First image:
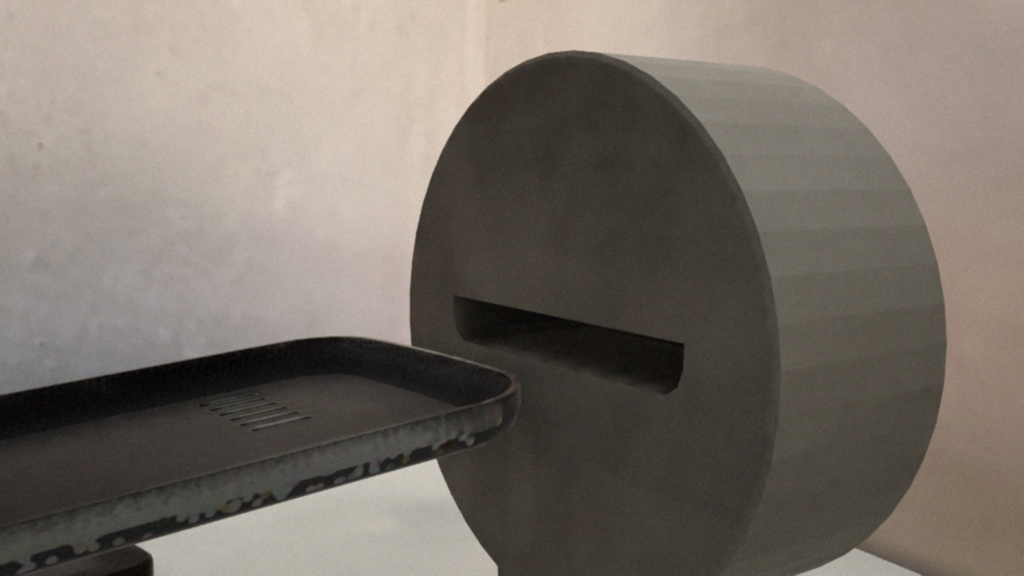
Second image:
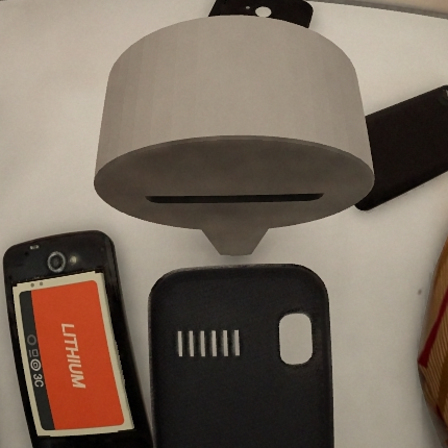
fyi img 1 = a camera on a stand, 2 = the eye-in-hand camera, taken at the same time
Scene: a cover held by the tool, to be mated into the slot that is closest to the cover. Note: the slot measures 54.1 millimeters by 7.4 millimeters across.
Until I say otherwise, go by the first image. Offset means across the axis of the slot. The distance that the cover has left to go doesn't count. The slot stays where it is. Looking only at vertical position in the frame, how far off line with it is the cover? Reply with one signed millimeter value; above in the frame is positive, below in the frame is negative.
-2 mm
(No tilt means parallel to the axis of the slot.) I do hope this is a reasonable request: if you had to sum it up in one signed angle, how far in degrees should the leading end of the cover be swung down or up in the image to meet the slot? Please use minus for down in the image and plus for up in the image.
-5°
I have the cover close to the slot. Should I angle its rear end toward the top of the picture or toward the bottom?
Top
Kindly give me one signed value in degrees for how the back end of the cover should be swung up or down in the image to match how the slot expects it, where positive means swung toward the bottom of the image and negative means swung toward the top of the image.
-5°
